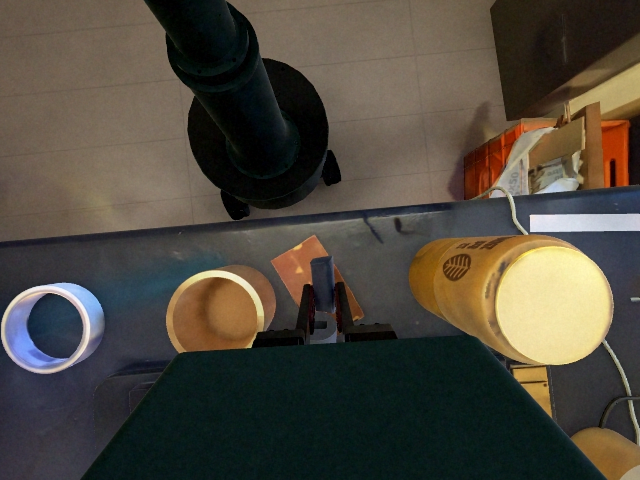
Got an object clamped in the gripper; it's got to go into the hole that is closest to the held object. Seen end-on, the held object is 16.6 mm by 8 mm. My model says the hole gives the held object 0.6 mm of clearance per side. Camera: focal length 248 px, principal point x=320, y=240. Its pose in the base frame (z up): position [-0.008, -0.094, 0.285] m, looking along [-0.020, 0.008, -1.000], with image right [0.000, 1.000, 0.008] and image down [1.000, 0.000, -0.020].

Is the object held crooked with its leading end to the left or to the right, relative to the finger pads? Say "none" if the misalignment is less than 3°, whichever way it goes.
none
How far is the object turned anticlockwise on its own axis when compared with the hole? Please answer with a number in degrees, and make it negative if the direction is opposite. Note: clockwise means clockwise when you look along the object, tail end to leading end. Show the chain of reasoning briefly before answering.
Across its leading end, its midline runs from x=316, y=308 to x=334, y=312
Matched to the hole, that would run from x=315, y=310 to x=335, y=309
So it's rolled about 19° clockwise
=> -19
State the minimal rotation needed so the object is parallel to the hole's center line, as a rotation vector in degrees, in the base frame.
[-2, 0, -4]
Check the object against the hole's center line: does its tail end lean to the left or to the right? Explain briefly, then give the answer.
Leading end at x=325, y=310
50 mm back along its center line: x=320, y=259
If it were straight, that would be at x=326, y=258
The difference has a component of 5.3 px to the left
At about 1.34 px/mm, that's 5.3 / 1.34 = 4.0 mm
Its tail end leans asin(4.0 / 50) = 5° that way, so its leading end points to the right
=> Left
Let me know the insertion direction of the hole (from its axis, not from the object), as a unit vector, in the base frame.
[0.89, 0.00, -0.46]
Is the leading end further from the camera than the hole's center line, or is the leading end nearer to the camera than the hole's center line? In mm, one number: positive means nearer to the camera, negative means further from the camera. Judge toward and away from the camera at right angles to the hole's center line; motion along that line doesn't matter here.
4.7
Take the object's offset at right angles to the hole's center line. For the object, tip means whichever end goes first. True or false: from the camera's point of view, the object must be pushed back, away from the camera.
True
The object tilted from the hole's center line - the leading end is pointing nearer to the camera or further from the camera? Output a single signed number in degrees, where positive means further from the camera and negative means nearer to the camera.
0
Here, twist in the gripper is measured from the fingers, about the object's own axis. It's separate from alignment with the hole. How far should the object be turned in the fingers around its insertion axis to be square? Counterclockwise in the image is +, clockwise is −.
19°
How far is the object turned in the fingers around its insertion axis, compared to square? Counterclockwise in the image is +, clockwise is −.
-19°
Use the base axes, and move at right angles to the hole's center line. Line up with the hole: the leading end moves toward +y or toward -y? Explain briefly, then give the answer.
Move to the right ≈ -7.0 mm, along [0.01, 1.00, 0.01]
Move further from the camera ≈ 4.7 mm, along [-0.46, 0.02, -0.89]
y: -7.0 × 1.0 + 4.7 × 0.02 = -6.9 mm
=> -y
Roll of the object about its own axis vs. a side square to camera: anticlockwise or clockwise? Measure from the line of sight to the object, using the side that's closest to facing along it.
Clockwise
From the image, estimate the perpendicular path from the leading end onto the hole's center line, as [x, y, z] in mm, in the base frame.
[-2.2, -6.9, -4.3]
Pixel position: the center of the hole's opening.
x=317, y=324
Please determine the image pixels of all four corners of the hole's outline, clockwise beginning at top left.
x=307, y=321, x=327, y=321, x=327, y=328, x=306, y=328
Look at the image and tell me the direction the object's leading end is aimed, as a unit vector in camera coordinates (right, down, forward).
[0.08, 0.89, 0.45]
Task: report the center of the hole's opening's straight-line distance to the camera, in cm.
23.4 cm
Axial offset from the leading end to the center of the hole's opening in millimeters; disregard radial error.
21.4 mm
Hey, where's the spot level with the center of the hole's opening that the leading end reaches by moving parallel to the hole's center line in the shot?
x=325, y=329
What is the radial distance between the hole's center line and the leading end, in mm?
8.4
